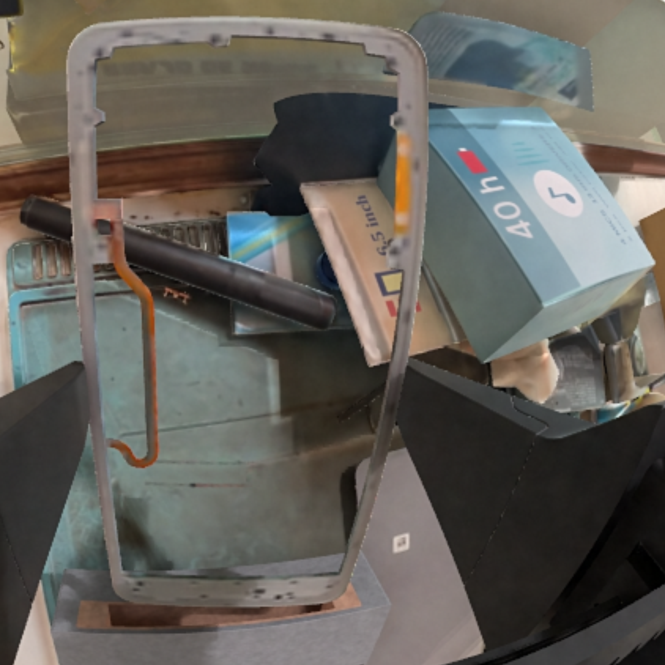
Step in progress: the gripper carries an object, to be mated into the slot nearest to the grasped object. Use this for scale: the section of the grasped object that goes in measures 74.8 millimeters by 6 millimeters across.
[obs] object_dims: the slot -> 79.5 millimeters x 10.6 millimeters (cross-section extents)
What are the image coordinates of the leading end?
(230, 600)
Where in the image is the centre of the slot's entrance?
(222, 612)
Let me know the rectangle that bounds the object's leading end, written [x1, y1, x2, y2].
[125, 589, 333, 603]
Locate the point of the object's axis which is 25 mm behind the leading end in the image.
(234, 553)
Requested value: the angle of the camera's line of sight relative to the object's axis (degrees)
36
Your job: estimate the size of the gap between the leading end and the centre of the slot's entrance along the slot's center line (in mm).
10.4
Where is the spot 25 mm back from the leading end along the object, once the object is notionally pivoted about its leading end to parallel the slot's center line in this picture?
(235, 548)
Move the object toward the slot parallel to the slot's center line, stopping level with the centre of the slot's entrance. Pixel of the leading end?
(228, 619)
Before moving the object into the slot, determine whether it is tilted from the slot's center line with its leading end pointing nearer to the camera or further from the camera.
Further
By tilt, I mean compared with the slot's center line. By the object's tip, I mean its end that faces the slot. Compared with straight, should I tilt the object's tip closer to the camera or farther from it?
Closer to the camera.
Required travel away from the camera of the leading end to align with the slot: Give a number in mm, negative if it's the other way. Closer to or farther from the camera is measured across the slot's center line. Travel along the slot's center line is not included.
3.3
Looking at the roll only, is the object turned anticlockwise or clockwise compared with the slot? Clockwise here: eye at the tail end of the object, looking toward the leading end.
Clockwise
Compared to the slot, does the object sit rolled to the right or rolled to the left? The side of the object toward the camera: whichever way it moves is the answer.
Left
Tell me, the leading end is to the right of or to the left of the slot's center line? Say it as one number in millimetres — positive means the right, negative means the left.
2.4
